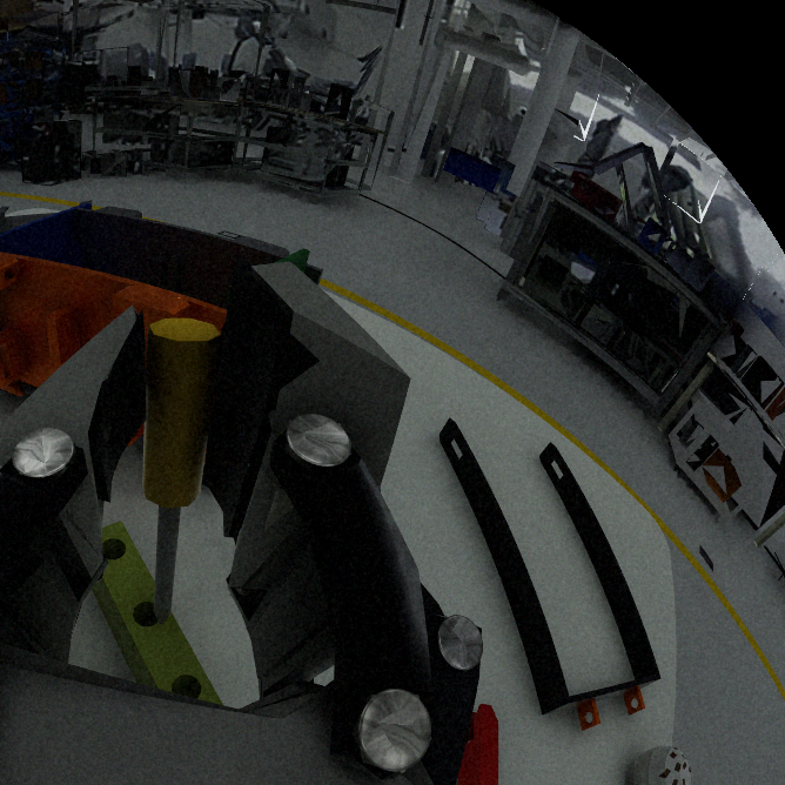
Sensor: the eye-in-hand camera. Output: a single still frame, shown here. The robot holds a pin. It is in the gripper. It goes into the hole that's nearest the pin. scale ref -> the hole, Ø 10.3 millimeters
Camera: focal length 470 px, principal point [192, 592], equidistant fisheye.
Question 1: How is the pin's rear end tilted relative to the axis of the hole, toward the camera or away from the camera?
Away
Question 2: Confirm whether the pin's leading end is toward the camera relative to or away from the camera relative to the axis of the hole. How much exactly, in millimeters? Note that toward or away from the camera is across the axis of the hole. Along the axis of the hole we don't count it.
5.8 mm toward
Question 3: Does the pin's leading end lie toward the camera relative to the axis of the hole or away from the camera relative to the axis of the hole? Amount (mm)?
5.8 mm toward
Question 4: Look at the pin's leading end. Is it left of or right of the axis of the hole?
Right
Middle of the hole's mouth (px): [146, 614]
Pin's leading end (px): [161, 622]
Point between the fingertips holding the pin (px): [184, 330]
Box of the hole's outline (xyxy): [132, 601, 160, 626]
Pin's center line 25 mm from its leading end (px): [164, 577]
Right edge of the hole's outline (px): [160, 614]
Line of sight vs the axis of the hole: 26 deg
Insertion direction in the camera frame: [-0.10, 0.48, 0.87]
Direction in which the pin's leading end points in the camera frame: [-0.09, 0.62, 0.78]
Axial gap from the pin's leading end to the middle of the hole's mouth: 5.7 mm
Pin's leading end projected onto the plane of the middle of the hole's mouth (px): [161, 628]
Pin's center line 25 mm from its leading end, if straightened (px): [164, 587]
